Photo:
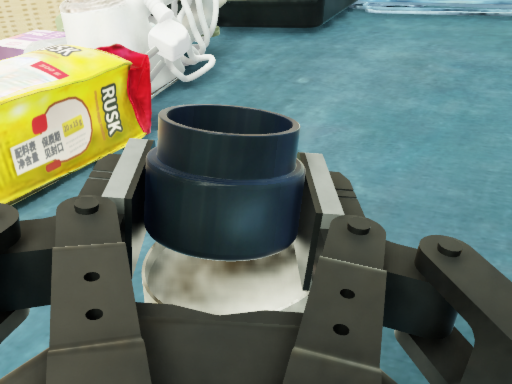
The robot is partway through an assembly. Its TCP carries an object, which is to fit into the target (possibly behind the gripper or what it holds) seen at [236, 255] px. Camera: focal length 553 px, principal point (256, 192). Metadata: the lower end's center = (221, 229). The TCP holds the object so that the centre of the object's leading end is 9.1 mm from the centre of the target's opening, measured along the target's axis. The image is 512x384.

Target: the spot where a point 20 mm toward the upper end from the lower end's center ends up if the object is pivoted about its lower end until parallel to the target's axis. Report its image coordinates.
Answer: (211, 164)
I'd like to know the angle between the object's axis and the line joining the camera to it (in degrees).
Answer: 67
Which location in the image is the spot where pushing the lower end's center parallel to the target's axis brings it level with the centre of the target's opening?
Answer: (225, 256)
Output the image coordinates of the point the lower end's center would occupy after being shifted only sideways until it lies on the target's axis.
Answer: (232, 228)
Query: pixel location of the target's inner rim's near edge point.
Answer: (246, 317)
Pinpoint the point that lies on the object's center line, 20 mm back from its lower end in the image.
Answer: (226, 159)
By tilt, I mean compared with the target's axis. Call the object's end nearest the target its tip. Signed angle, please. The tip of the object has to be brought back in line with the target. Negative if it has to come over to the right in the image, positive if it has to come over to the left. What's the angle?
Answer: -12°
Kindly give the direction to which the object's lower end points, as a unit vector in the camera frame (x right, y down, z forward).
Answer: [-0.10, 0.94, 0.33]
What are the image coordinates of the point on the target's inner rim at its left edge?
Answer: (144, 269)
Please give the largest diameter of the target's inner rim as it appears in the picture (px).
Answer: 184
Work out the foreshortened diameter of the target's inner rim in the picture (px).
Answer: 108
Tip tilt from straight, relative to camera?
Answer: 9° toward the camera.
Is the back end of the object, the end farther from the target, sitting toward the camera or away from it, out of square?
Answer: Away from it
